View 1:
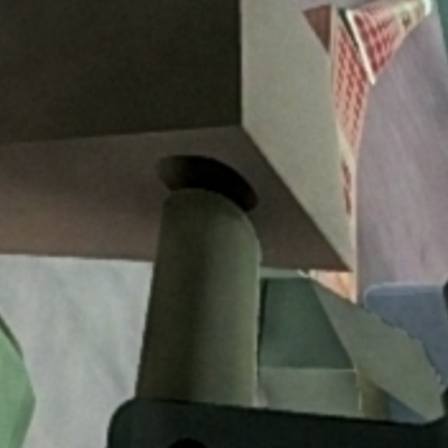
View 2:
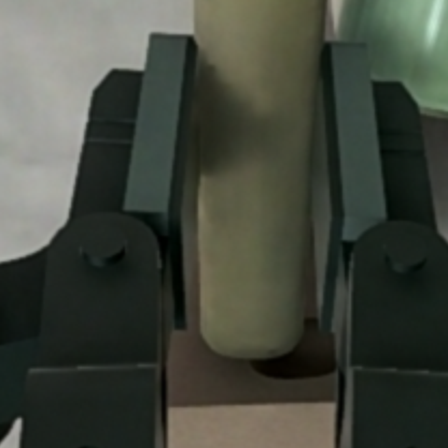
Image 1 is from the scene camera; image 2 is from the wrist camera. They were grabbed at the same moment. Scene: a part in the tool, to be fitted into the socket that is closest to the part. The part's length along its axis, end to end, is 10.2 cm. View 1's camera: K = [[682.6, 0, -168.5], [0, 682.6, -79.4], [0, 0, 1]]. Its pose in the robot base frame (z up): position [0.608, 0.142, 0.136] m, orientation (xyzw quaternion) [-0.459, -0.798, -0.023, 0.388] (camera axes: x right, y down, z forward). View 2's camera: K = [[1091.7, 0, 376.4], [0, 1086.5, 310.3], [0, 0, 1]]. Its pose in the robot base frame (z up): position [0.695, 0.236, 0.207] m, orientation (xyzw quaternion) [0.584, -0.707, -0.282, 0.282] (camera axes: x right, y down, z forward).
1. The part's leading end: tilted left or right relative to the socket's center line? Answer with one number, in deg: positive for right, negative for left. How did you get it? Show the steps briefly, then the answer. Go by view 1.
Leading end at (211, 218)
20 mm back along its center line: (201, 324)
If it were straight, that would be at (209, 332)
The difference has a component of 8.6 px left
At about 7.17 px/mm, that's 8.6 / 7.17 = 1.2 mm
Its rear end leans asin(1.2 / 20) = 3° that way, so its leading end points right
Final answer: 3

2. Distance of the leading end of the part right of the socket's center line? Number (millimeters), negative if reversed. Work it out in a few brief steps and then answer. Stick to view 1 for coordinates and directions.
Leading end at (211, 218), socket at (205, 184)
Gap along the axis ≈ 1.4 mm
Pushed straight in, it lands at (211, 210)
Its miss has a component of 5.9 px right
Scale that way ≈ 6.39 px/mm
Offset = 5.9 / 6.39 = 0.9 mm
Final answer: 0.9

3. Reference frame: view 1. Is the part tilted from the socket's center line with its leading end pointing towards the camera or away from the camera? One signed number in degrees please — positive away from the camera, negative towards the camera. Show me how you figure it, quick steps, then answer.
If it were straight, the part would be seen about 62° from end-on
It's seen about 56° from end-on
Its rear end leans 62 - 56 = 6° towards the camera, so its leading end points away from the camera
Final answer: 6

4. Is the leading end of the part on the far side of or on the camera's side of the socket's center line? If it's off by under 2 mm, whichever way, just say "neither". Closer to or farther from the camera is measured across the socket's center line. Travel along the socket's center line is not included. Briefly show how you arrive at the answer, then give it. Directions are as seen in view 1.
View 1: leading end at (211, 218), socket at (205, 184)
View 2: leading end at (252, 332), socket at (300, 347)
Let g be the gap along the axis, d the offset away from view 1's camera, and s the offset to the right in view 1
s ≈ 0.9 mm
In view 1 it looks 5.6 mm out along the axis: 0.87 g + 0.49 d = 5.6
In view 2 it looks -8.2 mm across the axis (right is positive): -0.87 d - 0.5 s = -8.2
Solving: g = 1.4 mm, d = 8.9 mm
Final answer: Far side
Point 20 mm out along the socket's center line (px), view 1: (203, 299)
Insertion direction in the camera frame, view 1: [0.37, -0.66, 0.65]
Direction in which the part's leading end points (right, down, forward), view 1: [0.46, -0.58, 0.68]
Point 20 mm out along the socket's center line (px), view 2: (291, 268)
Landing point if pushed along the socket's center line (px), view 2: (252, 337)
